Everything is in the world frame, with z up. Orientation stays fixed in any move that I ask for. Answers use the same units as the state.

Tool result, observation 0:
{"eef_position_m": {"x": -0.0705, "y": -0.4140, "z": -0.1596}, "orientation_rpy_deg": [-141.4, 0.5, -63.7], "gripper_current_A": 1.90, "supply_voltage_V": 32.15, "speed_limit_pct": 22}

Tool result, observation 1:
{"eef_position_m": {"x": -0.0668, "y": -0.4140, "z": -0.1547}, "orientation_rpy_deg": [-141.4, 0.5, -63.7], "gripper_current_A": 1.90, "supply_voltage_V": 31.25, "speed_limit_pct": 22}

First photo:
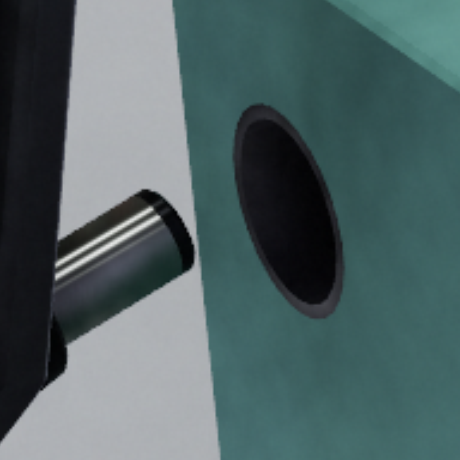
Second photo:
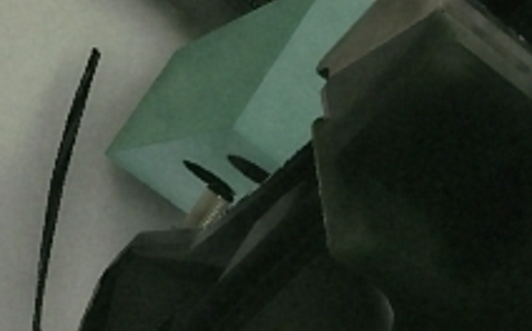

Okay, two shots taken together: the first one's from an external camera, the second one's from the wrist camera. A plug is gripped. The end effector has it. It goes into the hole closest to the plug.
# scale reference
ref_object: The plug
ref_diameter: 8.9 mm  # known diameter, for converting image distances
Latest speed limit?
22%
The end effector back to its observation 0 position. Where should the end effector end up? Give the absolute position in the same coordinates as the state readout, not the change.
{"x": -0.0705, "y": -0.4140, "z": -0.1596}
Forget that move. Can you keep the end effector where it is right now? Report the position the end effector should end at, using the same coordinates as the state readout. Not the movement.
{"x": -0.0668, "y": -0.4140, "z": -0.1547}
